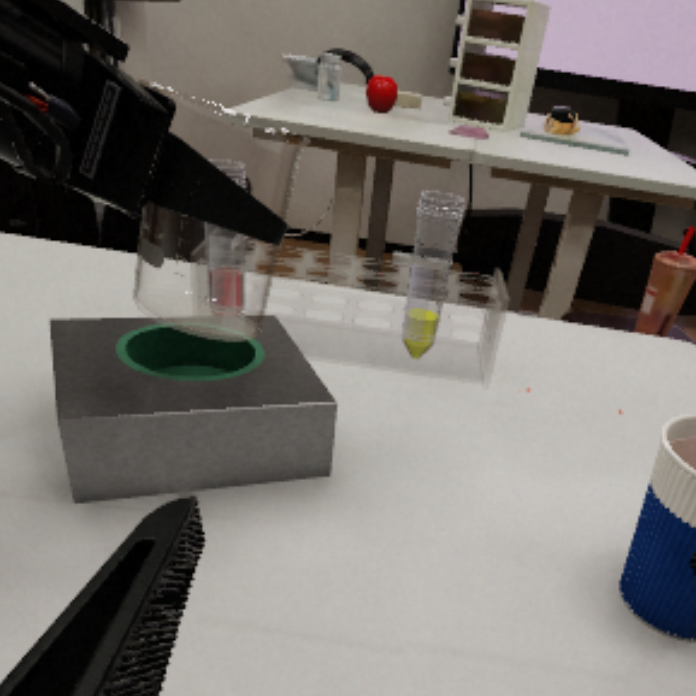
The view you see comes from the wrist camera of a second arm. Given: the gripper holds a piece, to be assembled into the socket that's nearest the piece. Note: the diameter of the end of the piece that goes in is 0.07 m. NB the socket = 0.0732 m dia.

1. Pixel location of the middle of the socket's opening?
(191, 349)
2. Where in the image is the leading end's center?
(197, 318)
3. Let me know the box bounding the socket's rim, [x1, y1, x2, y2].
[126, 325, 255, 376]
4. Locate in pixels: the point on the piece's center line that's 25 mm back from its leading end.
(205, 272)
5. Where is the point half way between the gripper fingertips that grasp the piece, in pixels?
(248, 213)
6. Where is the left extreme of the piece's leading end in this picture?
(134, 303)
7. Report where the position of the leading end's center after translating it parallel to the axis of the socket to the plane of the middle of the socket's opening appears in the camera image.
(199, 354)
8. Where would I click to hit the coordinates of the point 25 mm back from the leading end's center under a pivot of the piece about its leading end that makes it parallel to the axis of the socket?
(195, 272)
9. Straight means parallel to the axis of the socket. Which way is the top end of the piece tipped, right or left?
It's tipped right.
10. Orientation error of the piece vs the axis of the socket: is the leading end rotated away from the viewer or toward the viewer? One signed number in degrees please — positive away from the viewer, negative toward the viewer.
-4
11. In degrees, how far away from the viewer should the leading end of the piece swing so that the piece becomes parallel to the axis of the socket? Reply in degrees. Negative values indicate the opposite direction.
+4
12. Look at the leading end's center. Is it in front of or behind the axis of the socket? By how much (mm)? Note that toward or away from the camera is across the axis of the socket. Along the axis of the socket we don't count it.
Can't tell exactly from this view: probably between 9 mm in front and 6 mm behind. I'd look again from closer, or from another side.
